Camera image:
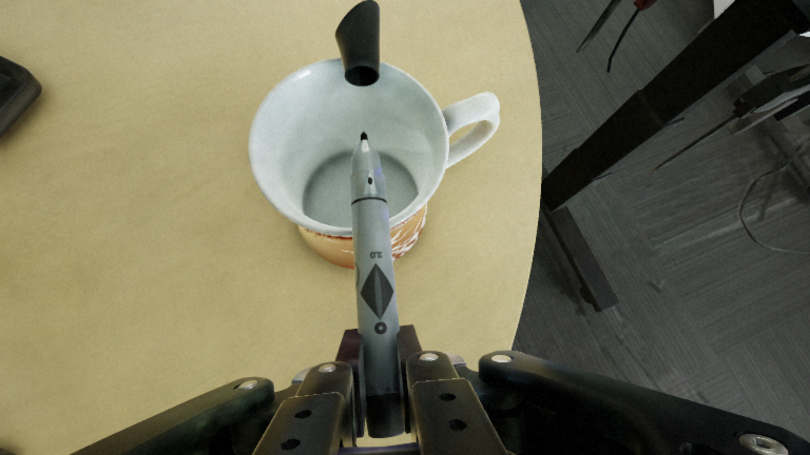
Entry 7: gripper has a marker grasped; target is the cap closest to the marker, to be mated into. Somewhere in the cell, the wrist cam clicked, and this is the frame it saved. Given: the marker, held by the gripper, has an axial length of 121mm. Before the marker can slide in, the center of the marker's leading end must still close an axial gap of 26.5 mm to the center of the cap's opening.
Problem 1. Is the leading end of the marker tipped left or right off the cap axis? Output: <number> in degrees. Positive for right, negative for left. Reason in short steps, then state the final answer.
Leading end at (363, 130)
50 mm back along its center line: (371, 235)
If it were straight, that would be at (365, 238)
The difference has a component of 6.0 px right
At about 2.46 px/mm, that's 6.0 / 2.46 = 2.4 mm
Its tail end leans asin(2.4 / 50) = 3° that way, so its leading end points left
Answer: -3
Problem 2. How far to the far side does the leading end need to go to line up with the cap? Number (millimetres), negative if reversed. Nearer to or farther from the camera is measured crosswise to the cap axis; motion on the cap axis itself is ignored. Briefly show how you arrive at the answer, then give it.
Leading end at (363, 130), cap at (362, 76)
Gap along the axis ≈ 26.5 mm
Pushed straight in, it lands at (362, 79)
Its miss has a component of 3.7 px to the far side
Scale that way ≈ 1.42 px/mm
Offset = 3.7 / 1.42 = 2.6 mm
Answer: -2.6
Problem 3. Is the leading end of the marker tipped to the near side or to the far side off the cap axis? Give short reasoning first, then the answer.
Leading end at (363, 130)
50 mm back along its center line: (371, 235)
If it were straight, that would be at (365, 238)
The difference has a component of 2.5 px to the near side
At about 0.59 px/mm, that's 2.5 / 0.59 = 4.2 mm
Its tail end leans asin(4.2 / 50) = 5° that way, so its leading end points to the far side
Answer: far side
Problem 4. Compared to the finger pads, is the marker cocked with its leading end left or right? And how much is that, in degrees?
1° left
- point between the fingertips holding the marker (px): (381, 354)
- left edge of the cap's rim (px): (346, 75)
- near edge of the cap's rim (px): (361, 65)
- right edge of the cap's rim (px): (377, 76)
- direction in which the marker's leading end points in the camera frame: [-0.10, -0.94, 0.34]
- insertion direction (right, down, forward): [-0.05, -0.96, 0.26]
